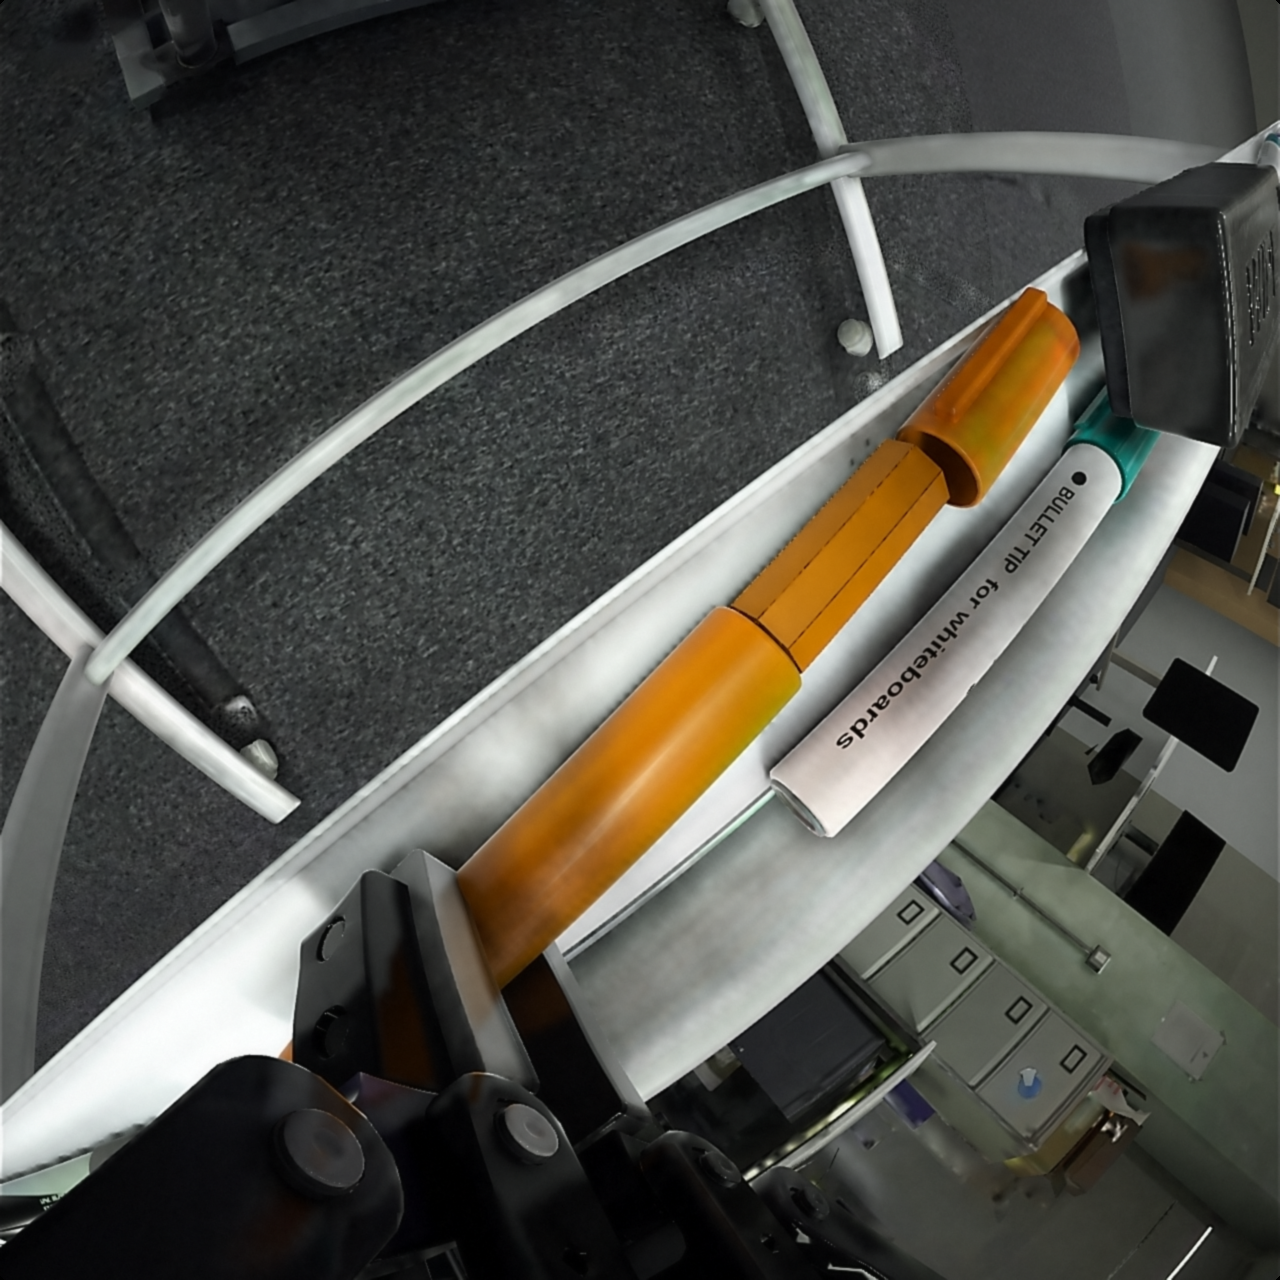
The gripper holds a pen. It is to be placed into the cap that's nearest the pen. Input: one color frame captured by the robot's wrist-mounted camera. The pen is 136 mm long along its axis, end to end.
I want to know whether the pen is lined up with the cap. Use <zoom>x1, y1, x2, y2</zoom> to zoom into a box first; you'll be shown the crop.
<zoom>690, 380, 1010, 700</zoom>
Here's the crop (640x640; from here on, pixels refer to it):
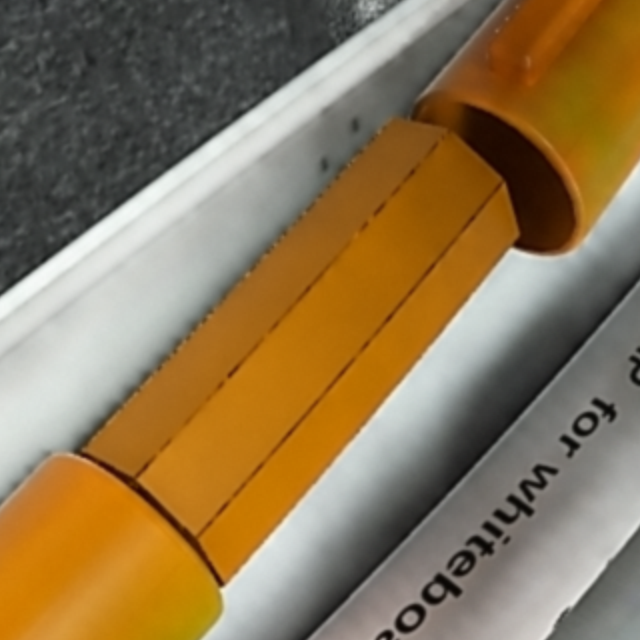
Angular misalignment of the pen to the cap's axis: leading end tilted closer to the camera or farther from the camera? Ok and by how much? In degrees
Farther, 5°
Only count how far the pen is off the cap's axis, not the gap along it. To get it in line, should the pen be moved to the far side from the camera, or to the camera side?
To the camera side, 2.5 mm.
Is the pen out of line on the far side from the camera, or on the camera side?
On the far side from the camera, 2.5 mm.
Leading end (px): (443, 189)
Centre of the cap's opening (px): (493, 178)
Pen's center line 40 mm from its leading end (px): (100, 573)
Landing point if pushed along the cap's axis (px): (459, 170)
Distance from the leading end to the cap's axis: 3.4 mm
